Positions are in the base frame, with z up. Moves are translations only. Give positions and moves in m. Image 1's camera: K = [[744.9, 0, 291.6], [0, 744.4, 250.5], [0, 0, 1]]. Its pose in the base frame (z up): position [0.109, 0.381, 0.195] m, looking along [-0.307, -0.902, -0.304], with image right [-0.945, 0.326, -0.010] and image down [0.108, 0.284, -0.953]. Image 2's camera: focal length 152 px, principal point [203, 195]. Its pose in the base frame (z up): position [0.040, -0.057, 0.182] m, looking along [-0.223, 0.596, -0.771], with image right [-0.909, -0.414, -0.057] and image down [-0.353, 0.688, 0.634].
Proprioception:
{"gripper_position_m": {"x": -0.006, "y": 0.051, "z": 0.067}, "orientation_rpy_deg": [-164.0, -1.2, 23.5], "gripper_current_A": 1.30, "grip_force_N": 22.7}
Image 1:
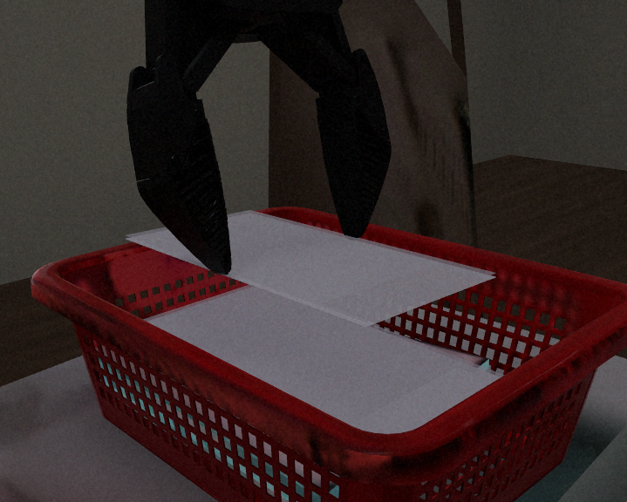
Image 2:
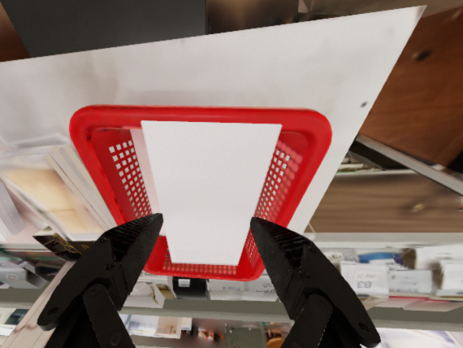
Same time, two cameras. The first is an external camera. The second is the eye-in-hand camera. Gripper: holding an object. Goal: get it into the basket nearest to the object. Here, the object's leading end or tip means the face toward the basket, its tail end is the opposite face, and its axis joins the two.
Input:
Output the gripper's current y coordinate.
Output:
0.051
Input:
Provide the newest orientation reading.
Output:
[-164.0, -1.2, 23.5]
